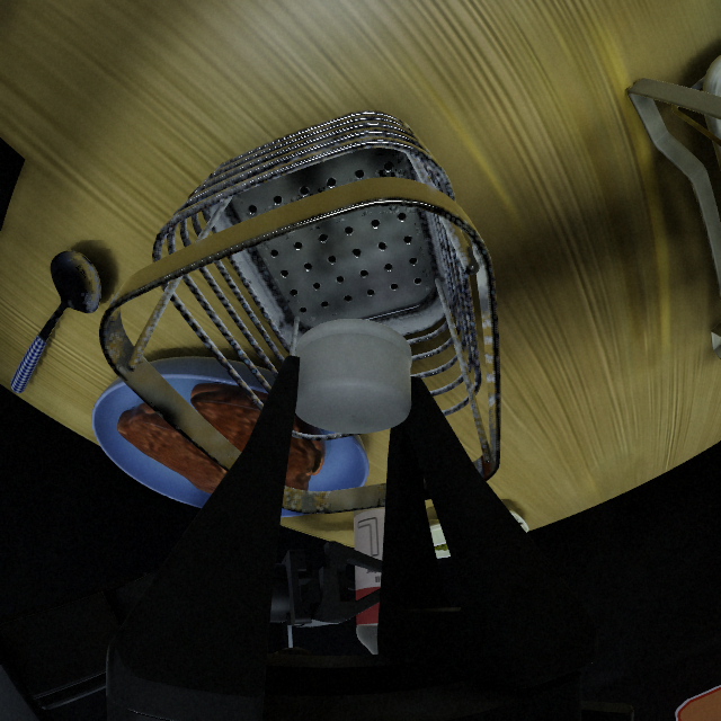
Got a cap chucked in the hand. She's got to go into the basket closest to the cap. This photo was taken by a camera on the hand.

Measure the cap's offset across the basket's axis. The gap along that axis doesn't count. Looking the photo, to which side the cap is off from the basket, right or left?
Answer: Right
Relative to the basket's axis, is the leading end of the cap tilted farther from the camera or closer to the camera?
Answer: closer
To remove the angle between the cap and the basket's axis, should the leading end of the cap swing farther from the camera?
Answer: yes
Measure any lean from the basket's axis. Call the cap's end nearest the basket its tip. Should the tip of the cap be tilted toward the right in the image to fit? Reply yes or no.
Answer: no
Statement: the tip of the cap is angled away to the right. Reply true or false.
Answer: true
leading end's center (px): (353, 354)
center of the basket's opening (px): (338, 339)
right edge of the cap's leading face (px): (410, 356)
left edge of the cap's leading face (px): (296, 352)
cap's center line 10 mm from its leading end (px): (352, 386)
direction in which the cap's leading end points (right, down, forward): [0.02, -0.84, 0.55]
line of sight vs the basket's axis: 43°
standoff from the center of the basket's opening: 6.2 mm
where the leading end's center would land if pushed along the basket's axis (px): (353, 338)
